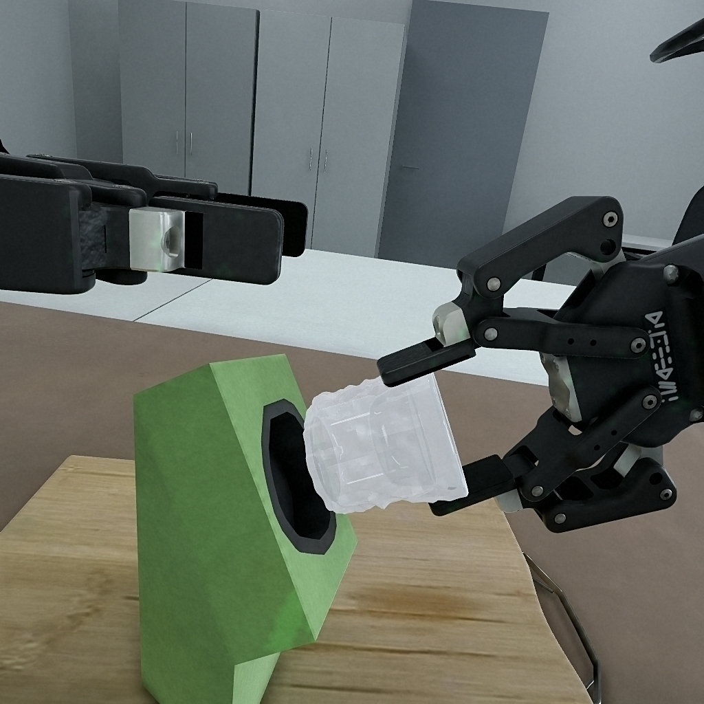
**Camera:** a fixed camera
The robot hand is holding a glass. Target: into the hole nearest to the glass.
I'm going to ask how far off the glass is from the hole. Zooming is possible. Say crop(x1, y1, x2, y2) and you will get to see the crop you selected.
crop(210, 370, 520, 680)
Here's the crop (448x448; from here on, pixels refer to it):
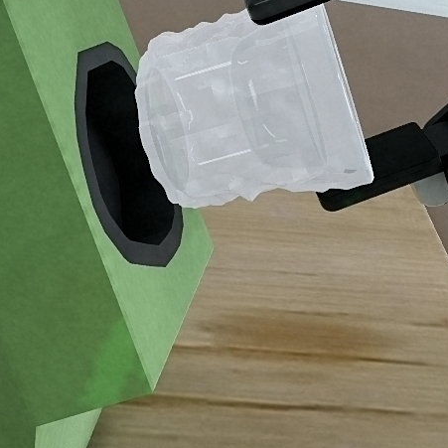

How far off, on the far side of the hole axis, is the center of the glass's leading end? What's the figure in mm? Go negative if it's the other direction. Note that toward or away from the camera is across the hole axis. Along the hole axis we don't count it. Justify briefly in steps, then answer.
Leading end at [162, 123], hole at [130, 151]
Gap along the axis ≈ 9.6 mm
Pushed straight in, it lands at [134, 134]
Its miss has a component of 8.9 px away from the camera
Scale that way ≈ 1.14 px/mm
Offset = 8.9 / 1.14 = 7.8 mm
So: 7.8

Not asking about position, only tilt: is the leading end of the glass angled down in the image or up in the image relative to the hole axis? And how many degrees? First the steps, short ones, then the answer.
Leading end at [162, 123]
50 mm back along its center line: [323, 80]
If it were straight, that would be at [318, 67]
The difference has a component of 13.8 px down in the image
At about 3.49 px/mm, that's 13.8 / 3.49 = 4.0 mm
Its tail end leans asin(4.0 / 50) = 5° that way, so its leading end points up in the image
So: 5° up

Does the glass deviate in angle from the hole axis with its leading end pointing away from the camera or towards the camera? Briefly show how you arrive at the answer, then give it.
If it were straight, the glass would be seen about 73° from end-on
It's seen about 75° from end-on
Its tail end leans 75 - 73 = 2° away from the camera, so its leading end points towards the camera
So: Towards

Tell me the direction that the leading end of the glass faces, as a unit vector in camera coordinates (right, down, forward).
[-0.95, 0.29, 0.16]

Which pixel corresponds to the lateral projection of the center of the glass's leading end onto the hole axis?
[160, 141]
